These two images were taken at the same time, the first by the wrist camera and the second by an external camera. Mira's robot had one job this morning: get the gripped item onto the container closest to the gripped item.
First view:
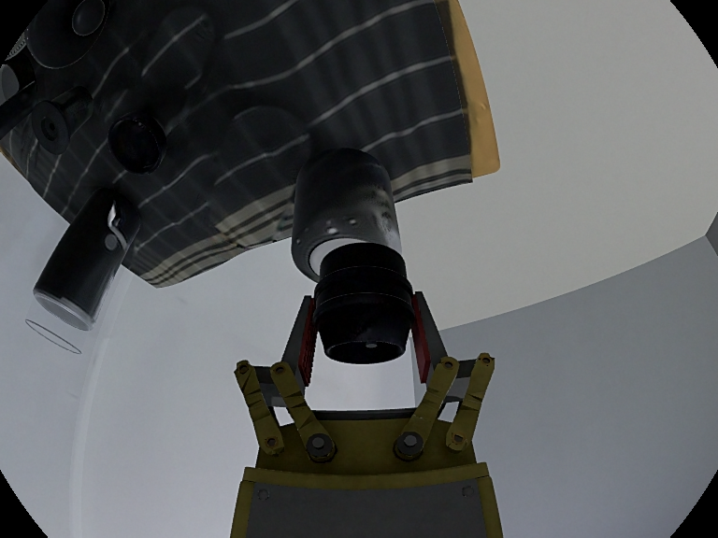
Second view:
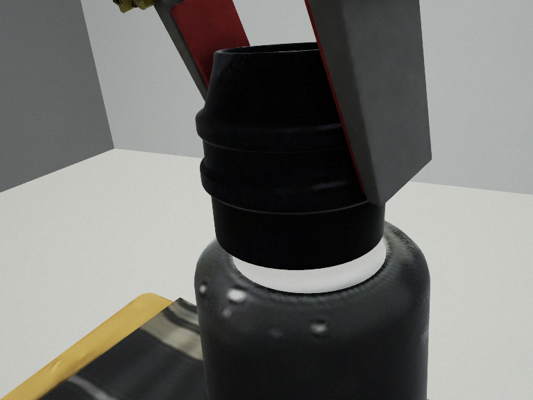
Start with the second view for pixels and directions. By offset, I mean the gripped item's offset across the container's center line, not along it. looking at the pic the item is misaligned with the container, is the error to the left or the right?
to the left

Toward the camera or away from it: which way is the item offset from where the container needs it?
Away

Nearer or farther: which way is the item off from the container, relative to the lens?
Farther
